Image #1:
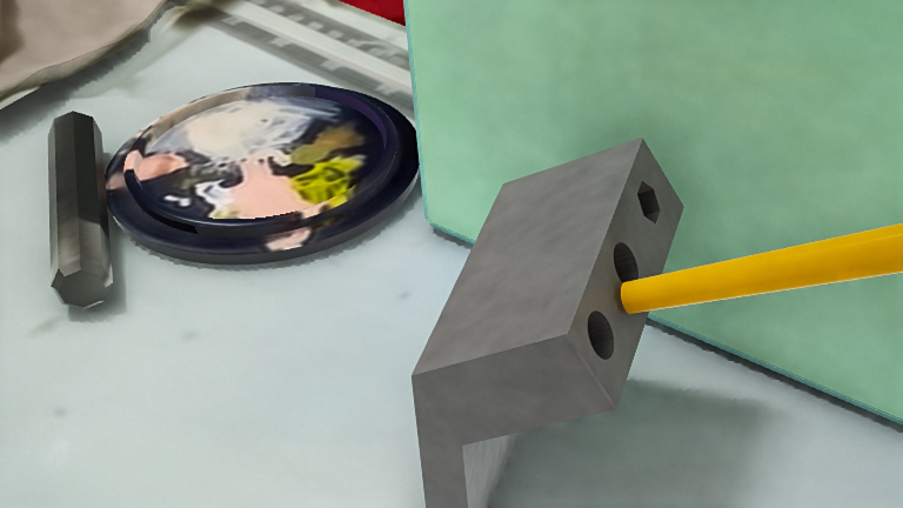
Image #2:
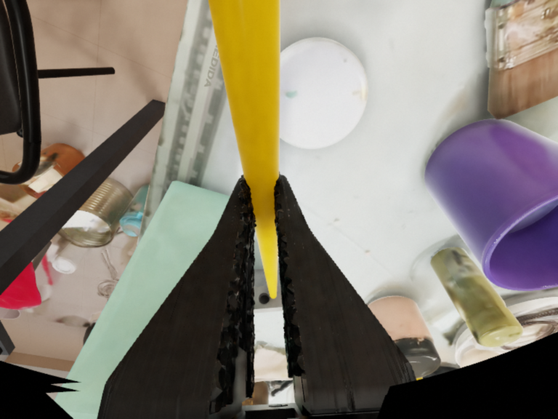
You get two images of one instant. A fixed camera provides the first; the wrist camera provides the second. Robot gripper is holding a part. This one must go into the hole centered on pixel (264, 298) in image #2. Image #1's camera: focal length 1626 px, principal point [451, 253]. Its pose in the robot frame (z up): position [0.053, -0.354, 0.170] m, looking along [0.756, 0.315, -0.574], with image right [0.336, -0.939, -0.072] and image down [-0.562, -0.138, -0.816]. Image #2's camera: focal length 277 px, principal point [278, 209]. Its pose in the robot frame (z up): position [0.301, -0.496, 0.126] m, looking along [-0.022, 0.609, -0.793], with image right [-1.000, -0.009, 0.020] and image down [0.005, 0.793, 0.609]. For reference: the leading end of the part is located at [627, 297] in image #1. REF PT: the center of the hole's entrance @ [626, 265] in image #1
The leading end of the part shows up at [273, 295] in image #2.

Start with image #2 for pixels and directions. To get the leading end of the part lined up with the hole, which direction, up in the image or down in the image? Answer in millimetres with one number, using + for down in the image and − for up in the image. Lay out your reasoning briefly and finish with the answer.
Leading end at [273, 295], hole at [264, 298]
Gap along the axis ≈ 1.4 mm
Pushed straight in, it lands at [273, 295]
Its miss has a component of 3.2 px up in the image
Scale that way ≈ 1.18 px/mm
Offset = 3.2 / 1.18 = 2.7 mm
Final answer: 2.7
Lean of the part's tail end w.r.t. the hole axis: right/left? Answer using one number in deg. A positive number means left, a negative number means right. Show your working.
Leading end at [273, 295]
50 mm back along its center line: [271, 277]
If it were straight, that would be at [273, 284]
The difference has a component of 1.6 px left
At about 1.38 px/mm, that's 1.6 / 1.38 = 1.2 mm
Its tail end leans asin(1.2 / 50) = 1° that way, so its leading end points right
Final answer: 1
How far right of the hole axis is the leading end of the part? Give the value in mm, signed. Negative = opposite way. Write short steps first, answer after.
Leading end at [273, 295], hole at [264, 298]
Gap along the axis ≈ 1.4 mm
Pushed straight in, it lands at [273, 295]
Its miss has a component of 9.2 px right
Scale that way ≈ 1.13 px/mm
Offset = 9.2 / 1.13 = 8.1 mm
Final answer: 8.1
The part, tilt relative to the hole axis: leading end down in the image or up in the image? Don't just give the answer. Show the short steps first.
Leading end at [273, 295]
50 mm back along its center line: [271, 277]
If it were straight, that would be at [273, 284]
The difference has a component of 7.6 px up in the image
At about 1.4 px/mm, that's 7.6 / 1.4 = 5.4 mm
Its tail end leans asin(5.4 / 50) = 6° that way, so its leading end points down in the image
Final answer: down
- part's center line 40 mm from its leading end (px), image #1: [825, 262]
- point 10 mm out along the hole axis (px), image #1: [669, 252]
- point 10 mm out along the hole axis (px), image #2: [263, 296]
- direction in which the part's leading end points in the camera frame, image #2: [0.01, 0.52, 0.85]
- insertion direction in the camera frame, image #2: [-0.02, 0.42, 0.91]
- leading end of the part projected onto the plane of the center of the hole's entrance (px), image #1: [621, 299]
